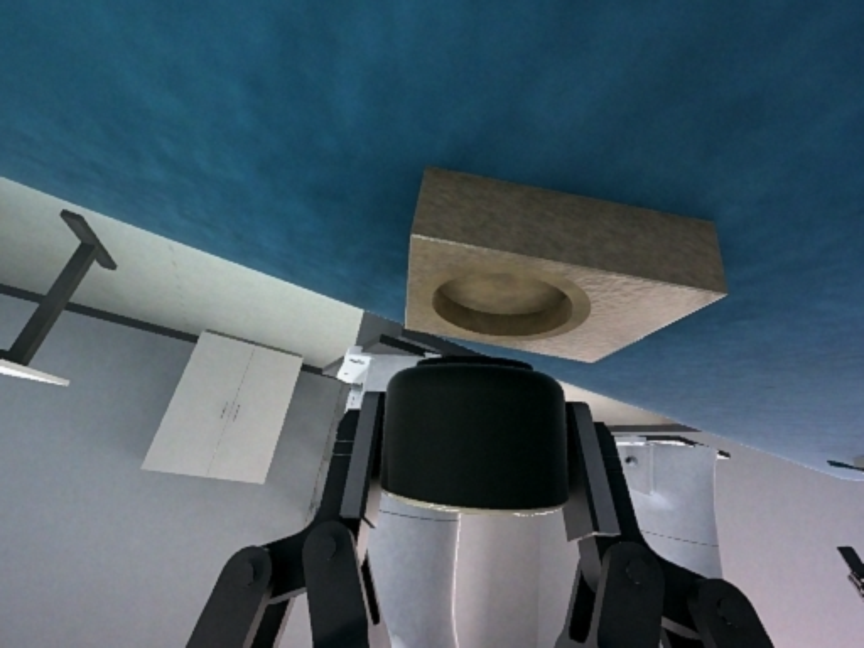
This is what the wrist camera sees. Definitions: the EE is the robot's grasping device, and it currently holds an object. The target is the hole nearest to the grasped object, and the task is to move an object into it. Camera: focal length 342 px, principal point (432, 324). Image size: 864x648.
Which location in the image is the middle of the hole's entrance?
(499, 310)
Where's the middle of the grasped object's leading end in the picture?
(473, 366)
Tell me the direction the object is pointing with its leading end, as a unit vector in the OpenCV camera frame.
[0.05, -0.96, 0.27]
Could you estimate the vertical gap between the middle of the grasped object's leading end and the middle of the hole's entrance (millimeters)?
34.8
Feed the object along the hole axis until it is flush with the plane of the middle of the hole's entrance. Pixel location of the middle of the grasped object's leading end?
(483, 280)
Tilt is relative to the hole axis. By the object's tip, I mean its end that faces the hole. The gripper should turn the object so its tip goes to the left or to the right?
So the tip goes to the right.
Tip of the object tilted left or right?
Left
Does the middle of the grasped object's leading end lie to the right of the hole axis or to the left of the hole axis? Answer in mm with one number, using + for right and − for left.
-7.8
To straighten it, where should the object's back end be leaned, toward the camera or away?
It should be leaned toward the camera.
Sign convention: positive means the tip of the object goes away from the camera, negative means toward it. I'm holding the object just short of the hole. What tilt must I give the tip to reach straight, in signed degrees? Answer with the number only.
8
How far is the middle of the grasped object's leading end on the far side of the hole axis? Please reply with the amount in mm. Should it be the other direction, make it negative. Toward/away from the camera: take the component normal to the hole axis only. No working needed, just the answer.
-25.0
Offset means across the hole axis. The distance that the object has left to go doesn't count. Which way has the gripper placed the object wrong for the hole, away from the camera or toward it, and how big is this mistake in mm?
Toward the camera, 25.0 mm.
